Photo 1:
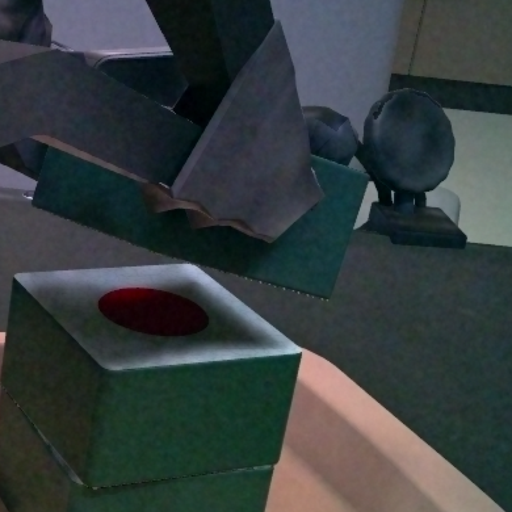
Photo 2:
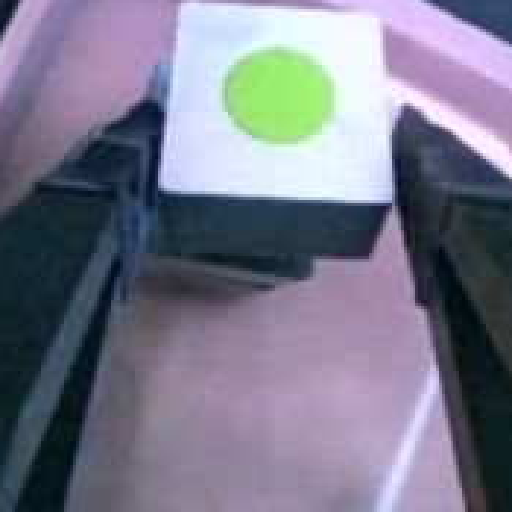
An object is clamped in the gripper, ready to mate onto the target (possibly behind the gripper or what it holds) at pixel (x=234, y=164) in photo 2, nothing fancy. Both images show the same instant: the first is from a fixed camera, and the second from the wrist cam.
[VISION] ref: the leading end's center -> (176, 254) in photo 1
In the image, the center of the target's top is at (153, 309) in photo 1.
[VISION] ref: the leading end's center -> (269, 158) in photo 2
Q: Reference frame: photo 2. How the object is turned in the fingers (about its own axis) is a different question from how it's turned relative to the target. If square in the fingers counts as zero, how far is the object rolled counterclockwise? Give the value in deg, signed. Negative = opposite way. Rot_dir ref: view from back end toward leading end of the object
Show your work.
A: Across its leading end, its midline runs from (168, 152) to (367, 163)
Square in the fingers, that would run from (168, 153) to (367, 163)
So it's rolled about 0°
=> 0
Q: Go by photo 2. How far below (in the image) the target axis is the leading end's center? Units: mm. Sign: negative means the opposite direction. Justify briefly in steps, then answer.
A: Leading end at (269, 158), target at (234, 164)
Gap along the axis ≈ 11.7 mm
Pushed straight on, it lands at (254, 169)
Its miss has a component of 4.4 px toward the bottom of the picture
Scale that way ≈ 5.27 px/mm
Offset = 4.4 / 5.27 = 0.8 mm
=> 0.8
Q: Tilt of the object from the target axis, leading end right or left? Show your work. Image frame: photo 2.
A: Leading end at (269, 158)
20 mm back along its center line: (278, 97)
If it were straight, that would be at (297, 134)
The difference has a component of 17.4 px left
At about 5.86 px/mm, that's 17.4 / 5.86 = 3.0 mm
Its back end leans asin(3.0 / 20) = 9° that way, so its leading end points right
=> right
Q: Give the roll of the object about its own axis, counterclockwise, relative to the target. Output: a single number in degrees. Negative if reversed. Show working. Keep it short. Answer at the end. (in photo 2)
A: Across its leading end, its midline runs from (168, 152) to (367, 163)
Matched to the target, that would run from (169, 145) to (368, 170)
So it's rolled about 4° counterclockwise
=> 4
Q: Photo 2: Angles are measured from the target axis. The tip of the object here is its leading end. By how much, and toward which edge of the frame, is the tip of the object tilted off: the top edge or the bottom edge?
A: 18° toward the bottom edge
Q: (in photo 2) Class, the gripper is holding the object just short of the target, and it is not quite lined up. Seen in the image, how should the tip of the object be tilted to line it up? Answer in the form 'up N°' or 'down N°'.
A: up 18°
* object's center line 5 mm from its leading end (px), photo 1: (185, 224)
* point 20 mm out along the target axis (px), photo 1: (172, 197)
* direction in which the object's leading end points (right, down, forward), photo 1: [-0.30, 0.95, 0.06]
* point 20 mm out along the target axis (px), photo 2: (257, 142)
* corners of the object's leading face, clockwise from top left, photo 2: (178, 67), (363, 79), (373, 262), (156, 252)
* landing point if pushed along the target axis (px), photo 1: (164, 320)
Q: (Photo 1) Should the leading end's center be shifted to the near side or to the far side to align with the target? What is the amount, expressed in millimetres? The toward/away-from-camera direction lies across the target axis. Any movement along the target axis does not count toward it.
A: far side, 3.7 mm
